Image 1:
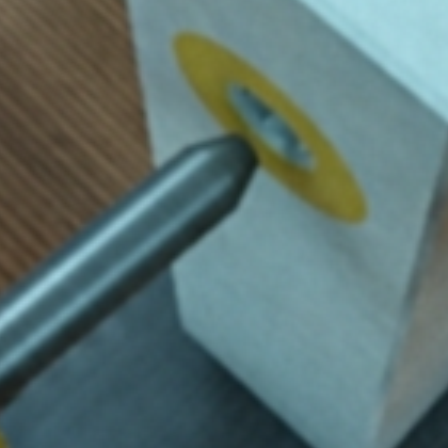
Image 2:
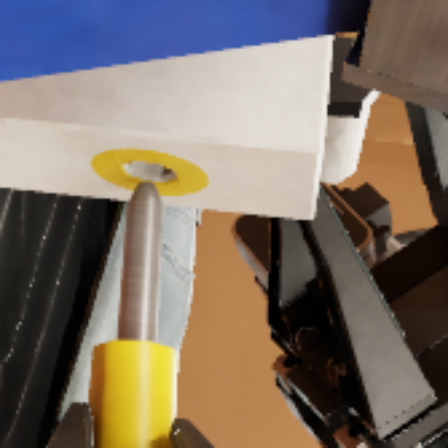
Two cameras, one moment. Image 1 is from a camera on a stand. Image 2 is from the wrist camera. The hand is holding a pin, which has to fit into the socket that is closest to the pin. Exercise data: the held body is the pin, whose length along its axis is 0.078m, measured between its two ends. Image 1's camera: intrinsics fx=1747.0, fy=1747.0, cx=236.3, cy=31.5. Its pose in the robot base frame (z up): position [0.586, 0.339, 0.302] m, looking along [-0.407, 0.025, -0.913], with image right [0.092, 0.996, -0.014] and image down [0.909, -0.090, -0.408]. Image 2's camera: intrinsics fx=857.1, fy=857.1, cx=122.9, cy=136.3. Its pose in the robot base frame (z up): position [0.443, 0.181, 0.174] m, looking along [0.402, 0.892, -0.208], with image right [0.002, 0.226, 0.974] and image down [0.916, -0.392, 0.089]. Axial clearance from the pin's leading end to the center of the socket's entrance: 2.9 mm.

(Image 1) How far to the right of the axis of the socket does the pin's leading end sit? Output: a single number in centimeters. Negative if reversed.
0.0
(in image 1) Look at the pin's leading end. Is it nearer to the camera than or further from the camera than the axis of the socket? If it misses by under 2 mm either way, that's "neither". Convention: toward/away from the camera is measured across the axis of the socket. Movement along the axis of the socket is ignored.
neither
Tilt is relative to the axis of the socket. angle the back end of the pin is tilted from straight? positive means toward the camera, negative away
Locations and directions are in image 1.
+5°
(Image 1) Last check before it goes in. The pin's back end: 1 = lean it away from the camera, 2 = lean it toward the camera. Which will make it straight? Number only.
1
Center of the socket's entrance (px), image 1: (267, 127)
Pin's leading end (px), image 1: (247, 148)
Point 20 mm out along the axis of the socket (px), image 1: (127, 275)
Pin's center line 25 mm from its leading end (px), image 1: (50, 310)
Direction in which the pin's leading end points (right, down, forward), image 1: [0.73, -0.58, 0.36]
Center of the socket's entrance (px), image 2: (149, 173)
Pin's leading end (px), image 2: (146, 184)
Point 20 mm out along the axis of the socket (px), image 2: (134, 261)
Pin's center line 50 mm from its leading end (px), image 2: (131, 424)
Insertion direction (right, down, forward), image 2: [0.17, -0.91, 0.39]
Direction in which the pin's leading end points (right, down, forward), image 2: [0.07, -0.87, 0.48]
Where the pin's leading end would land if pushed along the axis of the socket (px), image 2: (148, 172)
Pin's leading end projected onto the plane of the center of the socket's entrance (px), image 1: (266, 127)
